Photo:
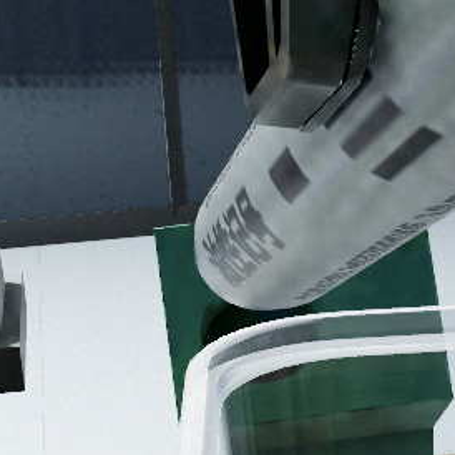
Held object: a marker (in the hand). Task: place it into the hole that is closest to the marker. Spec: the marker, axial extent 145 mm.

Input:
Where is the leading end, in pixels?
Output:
(260, 250)
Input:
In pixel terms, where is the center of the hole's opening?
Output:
(259, 330)
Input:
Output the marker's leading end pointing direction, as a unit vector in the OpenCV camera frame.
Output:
[-0.18, 0.03, 0.98]
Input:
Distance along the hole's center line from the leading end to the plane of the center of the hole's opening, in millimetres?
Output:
Unclear from nearly end-on: roughly 46 to 68 mm. A look from the side would settle it.
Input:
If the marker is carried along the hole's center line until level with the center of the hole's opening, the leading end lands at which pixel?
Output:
(264, 351)
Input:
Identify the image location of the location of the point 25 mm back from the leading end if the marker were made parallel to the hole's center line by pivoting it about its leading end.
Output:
(258, 175)
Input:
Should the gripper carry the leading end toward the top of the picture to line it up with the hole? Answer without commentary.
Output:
Yes
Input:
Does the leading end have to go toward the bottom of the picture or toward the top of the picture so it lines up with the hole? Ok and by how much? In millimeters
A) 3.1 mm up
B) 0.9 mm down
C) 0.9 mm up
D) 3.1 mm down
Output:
A
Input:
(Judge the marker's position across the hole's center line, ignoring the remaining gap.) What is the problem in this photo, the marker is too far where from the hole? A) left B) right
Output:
B
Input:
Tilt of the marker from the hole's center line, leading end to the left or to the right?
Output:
Left
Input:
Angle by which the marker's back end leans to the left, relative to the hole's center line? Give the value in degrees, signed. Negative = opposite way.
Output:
-11
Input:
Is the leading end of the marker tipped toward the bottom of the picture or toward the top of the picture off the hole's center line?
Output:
Up
